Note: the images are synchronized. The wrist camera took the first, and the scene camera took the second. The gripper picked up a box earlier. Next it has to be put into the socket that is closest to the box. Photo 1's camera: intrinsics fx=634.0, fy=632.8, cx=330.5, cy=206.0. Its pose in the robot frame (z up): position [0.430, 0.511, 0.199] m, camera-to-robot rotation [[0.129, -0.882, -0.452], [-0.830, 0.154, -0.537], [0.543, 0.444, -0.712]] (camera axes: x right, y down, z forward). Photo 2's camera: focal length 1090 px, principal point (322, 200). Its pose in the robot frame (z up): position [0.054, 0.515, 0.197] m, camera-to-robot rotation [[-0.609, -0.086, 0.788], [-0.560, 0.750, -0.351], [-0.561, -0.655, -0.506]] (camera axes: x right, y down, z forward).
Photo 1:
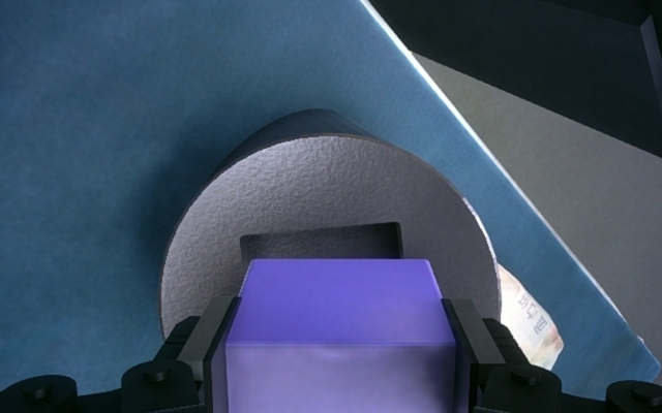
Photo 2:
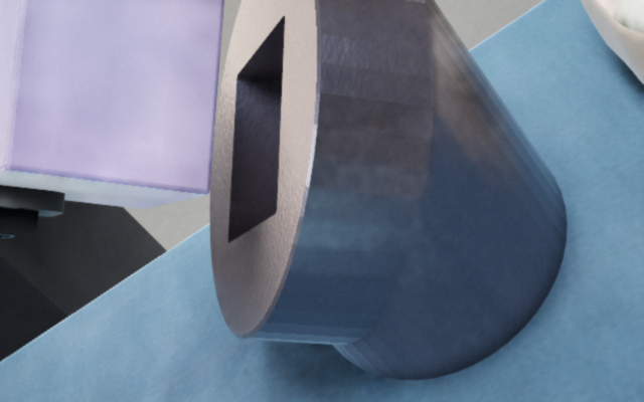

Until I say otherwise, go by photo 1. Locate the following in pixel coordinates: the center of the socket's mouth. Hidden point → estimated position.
(329, 306)

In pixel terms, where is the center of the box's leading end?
(342, 337)

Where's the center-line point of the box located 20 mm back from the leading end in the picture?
(342, 372)

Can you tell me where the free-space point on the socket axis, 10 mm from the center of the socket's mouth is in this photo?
(328, 314)

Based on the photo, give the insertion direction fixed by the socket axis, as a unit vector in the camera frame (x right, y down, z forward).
[0.02, -0.11, 0.99]

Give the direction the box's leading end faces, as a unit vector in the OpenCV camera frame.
[0.01, -0.28, 0.96]

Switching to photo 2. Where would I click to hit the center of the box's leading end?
(183, 109)

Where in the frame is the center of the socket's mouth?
(254, 135)

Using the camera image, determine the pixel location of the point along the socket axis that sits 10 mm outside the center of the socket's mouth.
(219, 131)

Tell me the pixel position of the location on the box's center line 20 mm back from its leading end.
(111, 97)

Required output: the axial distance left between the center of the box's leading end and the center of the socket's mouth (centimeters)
2.1

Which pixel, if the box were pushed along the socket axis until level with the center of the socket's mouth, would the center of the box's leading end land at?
(259, 118)

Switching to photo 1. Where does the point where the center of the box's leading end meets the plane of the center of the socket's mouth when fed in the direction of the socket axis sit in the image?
(342, 316)

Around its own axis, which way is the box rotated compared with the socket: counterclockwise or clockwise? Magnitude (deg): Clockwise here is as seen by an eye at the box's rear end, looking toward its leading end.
5° clockwise

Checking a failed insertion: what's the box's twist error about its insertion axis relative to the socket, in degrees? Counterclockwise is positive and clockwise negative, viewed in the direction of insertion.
-5°

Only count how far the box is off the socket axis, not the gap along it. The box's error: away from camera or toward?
Away from the camera.

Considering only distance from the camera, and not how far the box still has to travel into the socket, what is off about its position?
It is too far from the camera

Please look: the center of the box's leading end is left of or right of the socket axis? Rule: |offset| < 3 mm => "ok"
Right

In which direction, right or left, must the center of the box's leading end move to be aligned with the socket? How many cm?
0.4 cm left

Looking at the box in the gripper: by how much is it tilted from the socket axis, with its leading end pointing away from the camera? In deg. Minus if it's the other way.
-10

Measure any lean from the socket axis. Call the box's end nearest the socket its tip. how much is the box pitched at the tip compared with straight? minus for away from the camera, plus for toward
+10°

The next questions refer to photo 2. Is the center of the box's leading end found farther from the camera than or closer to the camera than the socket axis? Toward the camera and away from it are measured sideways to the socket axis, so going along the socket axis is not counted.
Closer
